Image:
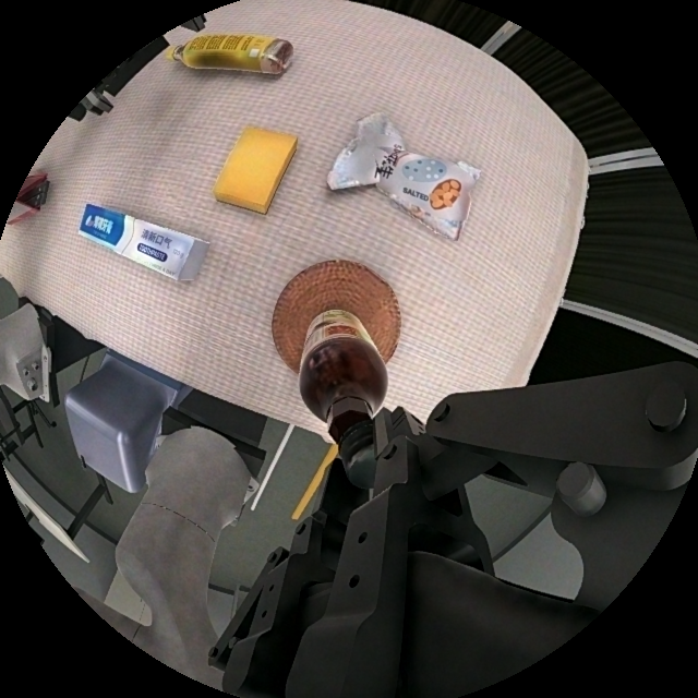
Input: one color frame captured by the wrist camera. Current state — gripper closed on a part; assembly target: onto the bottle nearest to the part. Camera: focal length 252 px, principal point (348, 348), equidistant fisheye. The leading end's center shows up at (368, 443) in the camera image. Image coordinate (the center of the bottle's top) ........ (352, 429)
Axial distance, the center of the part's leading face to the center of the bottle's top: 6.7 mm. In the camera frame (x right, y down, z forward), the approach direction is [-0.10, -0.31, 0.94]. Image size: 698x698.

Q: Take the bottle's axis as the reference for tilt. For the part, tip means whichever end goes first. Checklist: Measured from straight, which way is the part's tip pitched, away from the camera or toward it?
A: The tip is pitched 4° toward the camera.
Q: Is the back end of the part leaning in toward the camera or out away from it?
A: away
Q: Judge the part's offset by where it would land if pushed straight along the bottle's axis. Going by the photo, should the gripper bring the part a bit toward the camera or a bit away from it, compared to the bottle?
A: A bit toward the camera, 5.2 mm.
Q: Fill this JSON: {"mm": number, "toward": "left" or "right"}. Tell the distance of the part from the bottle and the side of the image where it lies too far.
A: {"mm": 6.1, "toward": "right"}
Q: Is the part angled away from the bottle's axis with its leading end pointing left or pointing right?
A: Left
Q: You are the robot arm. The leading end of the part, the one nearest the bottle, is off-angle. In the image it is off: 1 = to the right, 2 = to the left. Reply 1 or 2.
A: 2
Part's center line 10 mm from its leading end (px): (374, 457)
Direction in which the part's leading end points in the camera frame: [-0.23, -0.35, 0.91]
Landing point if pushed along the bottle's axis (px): (366, 435)
